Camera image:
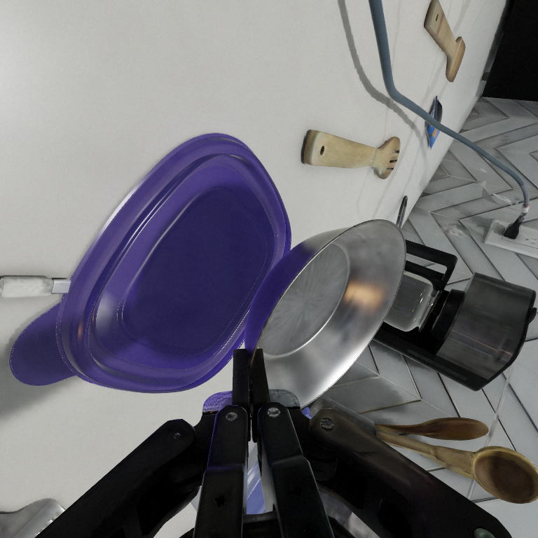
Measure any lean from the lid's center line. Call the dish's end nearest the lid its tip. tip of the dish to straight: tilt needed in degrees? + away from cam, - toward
-10°
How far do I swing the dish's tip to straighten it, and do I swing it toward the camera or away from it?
10°, toward the camera
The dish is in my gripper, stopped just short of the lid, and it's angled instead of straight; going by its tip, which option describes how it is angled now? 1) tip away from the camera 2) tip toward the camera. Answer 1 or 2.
1
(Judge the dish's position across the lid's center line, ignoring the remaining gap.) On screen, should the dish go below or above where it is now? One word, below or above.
below
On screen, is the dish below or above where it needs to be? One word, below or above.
above
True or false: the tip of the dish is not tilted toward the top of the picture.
False
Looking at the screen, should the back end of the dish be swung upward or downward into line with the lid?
upward
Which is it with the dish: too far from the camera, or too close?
Too far from the camera, 12.6 mm.
